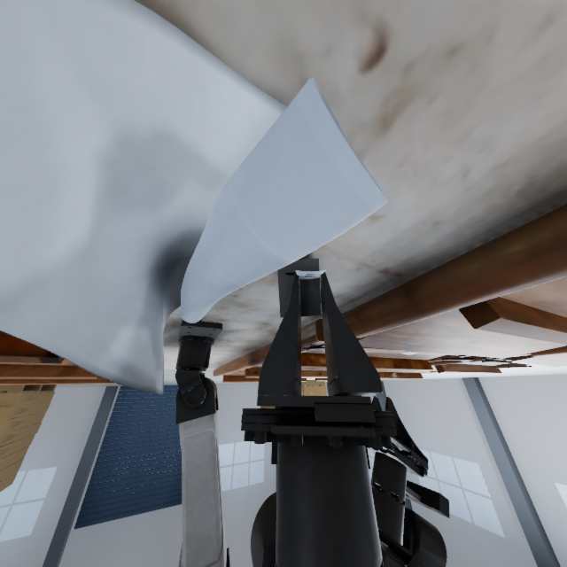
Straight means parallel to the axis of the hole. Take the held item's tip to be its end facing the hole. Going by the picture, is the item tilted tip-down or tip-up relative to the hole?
tip-down
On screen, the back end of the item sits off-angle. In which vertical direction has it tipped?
Up
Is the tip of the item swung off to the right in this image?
Yes.
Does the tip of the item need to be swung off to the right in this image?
No.
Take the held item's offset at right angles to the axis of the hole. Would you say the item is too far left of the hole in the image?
No
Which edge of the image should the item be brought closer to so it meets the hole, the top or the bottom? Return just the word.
top
